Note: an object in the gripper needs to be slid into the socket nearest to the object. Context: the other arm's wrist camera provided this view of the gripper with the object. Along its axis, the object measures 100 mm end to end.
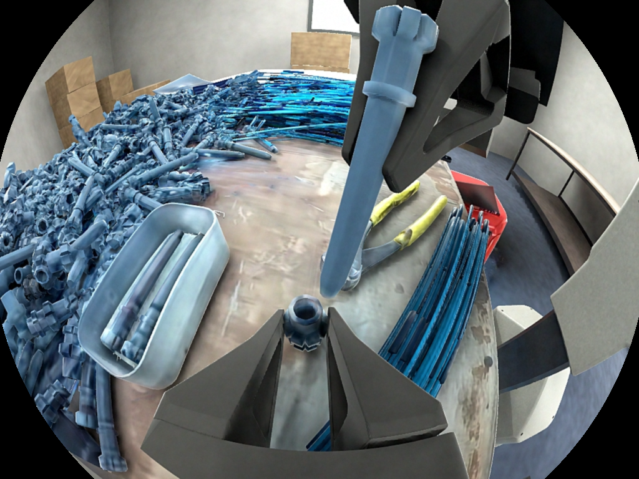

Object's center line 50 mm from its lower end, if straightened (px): [345, 188]
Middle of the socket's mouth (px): [305, 308]

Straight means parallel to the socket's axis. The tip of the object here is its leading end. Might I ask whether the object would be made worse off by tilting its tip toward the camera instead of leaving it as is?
Yes

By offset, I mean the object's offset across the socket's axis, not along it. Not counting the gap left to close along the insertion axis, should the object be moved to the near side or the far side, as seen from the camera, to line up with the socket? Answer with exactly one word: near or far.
near

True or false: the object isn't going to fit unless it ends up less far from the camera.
True
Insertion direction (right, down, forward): [-0.06, 0.68, 0.73]
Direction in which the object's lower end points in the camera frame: [-0.21, 0.82, 0.54]
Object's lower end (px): [327, 292]

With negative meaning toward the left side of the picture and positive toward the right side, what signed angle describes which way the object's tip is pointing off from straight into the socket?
-7°
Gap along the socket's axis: 8.7 mm
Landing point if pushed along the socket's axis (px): [326, 302]
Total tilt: 16°
